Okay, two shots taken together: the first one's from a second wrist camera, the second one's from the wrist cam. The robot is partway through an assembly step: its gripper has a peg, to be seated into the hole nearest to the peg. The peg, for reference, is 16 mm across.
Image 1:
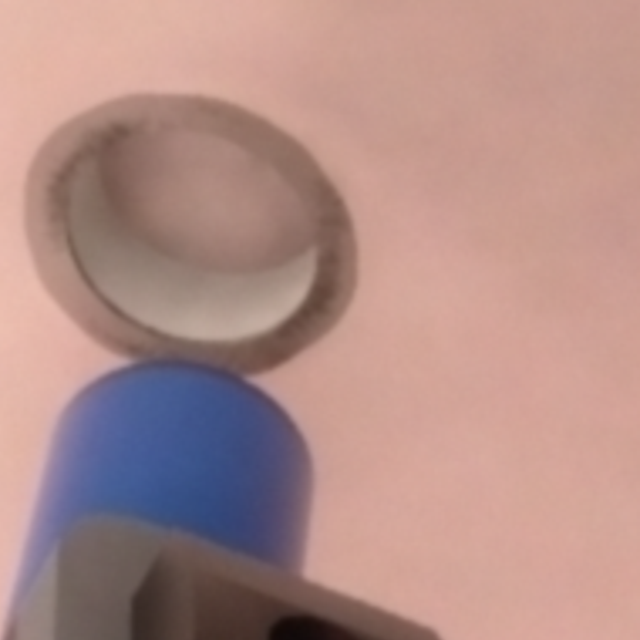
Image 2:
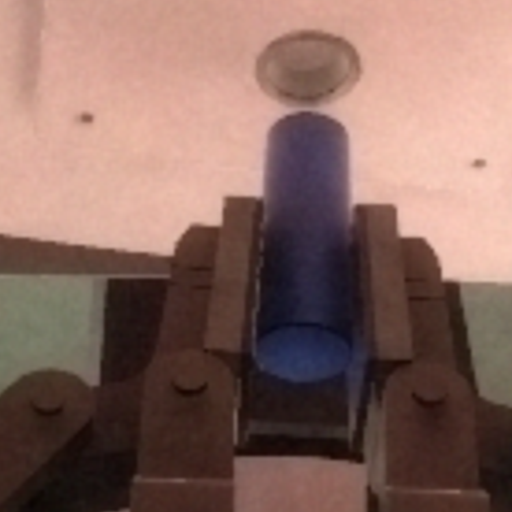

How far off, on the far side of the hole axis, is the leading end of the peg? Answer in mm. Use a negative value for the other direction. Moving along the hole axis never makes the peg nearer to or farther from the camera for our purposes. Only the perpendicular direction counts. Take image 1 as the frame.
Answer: -1
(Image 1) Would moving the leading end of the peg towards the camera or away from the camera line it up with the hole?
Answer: Away
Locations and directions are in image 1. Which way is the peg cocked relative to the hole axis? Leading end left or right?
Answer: Left
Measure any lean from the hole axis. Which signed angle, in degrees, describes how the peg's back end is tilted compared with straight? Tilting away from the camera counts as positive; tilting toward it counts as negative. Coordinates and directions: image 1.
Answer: -4°
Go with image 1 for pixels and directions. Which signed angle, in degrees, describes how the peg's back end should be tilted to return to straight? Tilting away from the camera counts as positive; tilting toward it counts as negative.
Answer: +4°
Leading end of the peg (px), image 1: (180, 468)
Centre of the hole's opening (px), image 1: (190, 240)
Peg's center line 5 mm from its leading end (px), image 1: (171, 518)
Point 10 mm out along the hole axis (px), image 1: (156, 325)
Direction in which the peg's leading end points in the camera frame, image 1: [0.19, -0.42, 0.89]
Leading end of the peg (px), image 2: (307, 141)
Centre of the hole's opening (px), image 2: (308, 69)
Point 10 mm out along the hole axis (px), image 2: (311, 104)
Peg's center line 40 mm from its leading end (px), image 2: (303, 308)
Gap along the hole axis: 24 mm
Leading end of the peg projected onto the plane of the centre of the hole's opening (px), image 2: (301, 55)
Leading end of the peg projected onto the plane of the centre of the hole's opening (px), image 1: (257, 251)
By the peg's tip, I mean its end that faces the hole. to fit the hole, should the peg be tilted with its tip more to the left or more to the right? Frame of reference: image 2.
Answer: left
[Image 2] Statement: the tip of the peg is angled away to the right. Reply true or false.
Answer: true
